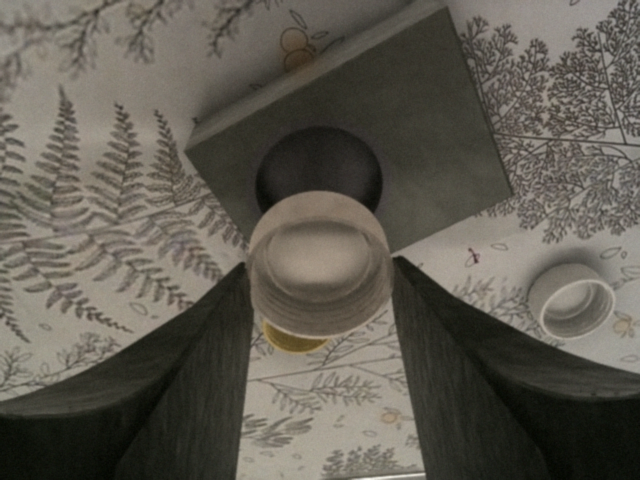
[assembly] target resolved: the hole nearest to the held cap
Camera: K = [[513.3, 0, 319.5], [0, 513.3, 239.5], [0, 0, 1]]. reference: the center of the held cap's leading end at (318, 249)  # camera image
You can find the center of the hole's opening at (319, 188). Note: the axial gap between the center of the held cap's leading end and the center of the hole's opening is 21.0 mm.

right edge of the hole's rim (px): (382, 178)
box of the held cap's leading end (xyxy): [251, 189, 384, 302]
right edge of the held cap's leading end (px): (384, 240)
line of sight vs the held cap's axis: 32°
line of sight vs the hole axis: 25°
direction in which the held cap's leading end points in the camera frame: [-0.02, -0.52, 0.86]
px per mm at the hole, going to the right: 3.1
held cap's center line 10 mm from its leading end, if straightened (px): (320, 268)
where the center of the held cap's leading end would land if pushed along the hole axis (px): (313, 216)
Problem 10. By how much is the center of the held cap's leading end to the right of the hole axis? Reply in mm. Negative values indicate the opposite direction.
-3.5
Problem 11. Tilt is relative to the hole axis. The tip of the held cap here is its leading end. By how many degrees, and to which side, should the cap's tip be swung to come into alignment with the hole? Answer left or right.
3 degrees, left
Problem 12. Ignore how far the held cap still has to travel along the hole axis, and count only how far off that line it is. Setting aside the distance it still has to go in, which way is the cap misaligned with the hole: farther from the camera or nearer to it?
Farther
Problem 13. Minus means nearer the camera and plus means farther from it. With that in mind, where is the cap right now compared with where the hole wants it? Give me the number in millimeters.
+9.7 mm
